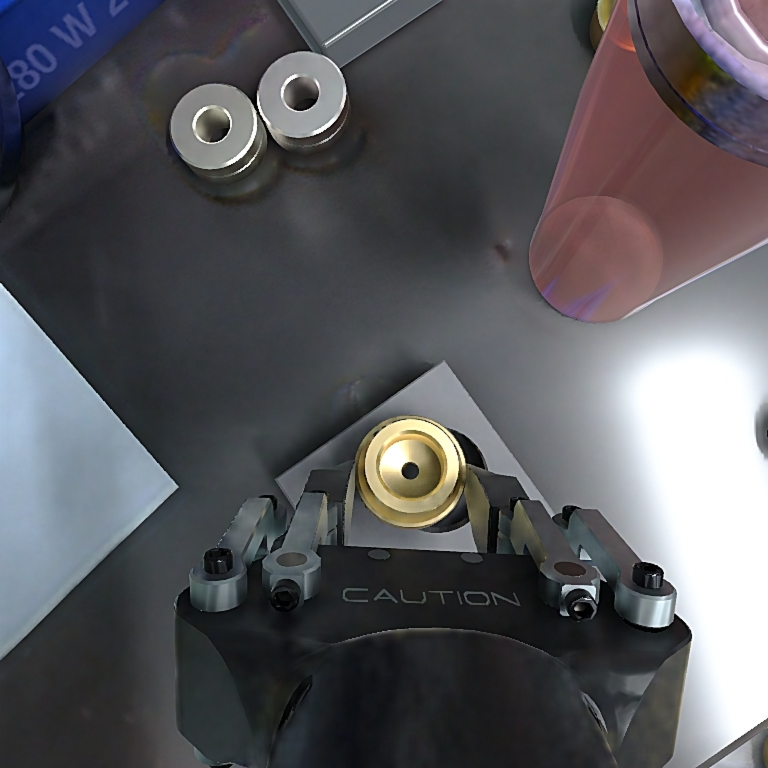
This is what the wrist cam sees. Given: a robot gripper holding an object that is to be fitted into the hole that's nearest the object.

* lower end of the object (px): (408, 475)
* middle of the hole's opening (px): (435, 479)
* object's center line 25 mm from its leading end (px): (411, 465)
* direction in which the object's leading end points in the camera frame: [0.00, 0.27, 0.96]
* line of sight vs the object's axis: 8 deg
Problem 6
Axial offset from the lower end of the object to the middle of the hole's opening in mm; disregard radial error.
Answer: Hard to tell when looking along the axis: roughly 0 to 15 mm. A look from the side would help.
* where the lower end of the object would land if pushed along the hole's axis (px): (409, 474)
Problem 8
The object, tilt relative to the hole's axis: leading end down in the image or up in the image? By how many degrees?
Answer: down, 11 deg
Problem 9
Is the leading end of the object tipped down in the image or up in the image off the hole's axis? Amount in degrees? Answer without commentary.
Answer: down, 11 deg
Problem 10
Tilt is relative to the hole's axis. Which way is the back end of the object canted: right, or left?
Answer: It's canted right.
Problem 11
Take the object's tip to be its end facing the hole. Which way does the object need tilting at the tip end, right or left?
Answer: Right
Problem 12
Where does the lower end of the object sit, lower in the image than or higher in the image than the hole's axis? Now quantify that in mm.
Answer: higher, 2.0 mm
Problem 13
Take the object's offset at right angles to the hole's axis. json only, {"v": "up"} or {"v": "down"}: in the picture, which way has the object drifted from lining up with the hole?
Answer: {"v": "up"}
